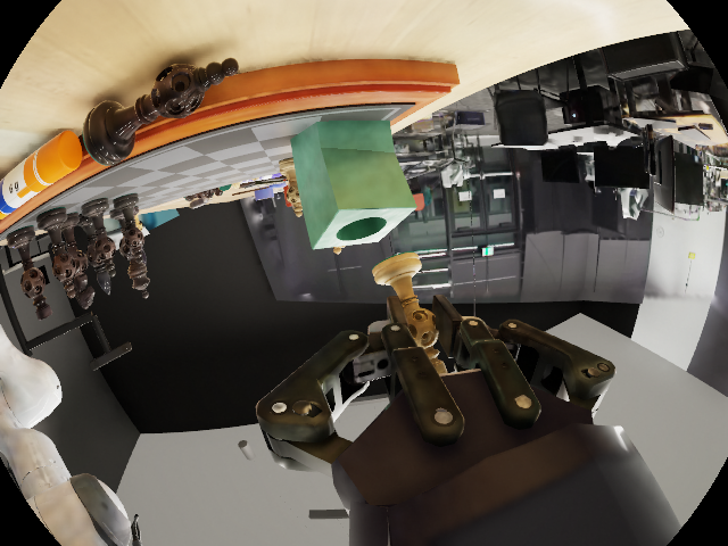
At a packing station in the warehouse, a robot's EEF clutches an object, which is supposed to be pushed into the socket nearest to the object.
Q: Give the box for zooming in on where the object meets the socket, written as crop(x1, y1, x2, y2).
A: crop(240, 170, 480, 410)
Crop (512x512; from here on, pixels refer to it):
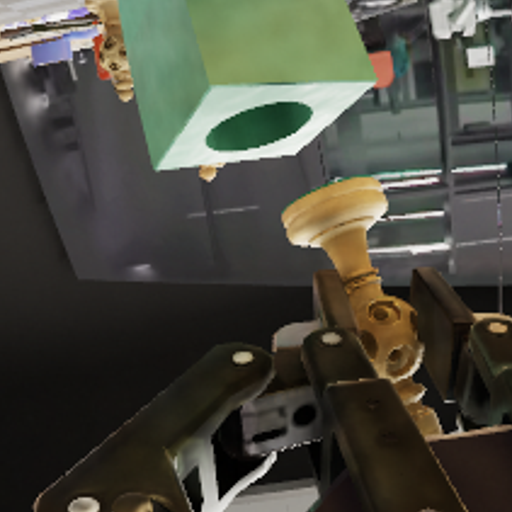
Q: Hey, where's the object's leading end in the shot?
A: (329, 196)
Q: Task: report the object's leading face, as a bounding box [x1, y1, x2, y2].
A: [281, 173, 377, 217]
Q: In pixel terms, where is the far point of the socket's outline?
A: (266, 145)
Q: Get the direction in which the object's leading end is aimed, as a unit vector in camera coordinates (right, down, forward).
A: [-0.30, -0.92, 0.26]
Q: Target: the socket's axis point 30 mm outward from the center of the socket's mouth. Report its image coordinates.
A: (288, 221)
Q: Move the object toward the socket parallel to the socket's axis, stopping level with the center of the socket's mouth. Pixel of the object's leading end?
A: (301, 113)
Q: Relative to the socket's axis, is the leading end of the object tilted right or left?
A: left
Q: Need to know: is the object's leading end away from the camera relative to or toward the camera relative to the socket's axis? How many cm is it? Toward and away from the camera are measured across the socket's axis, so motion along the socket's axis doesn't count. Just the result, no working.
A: toward, 0.10 cm
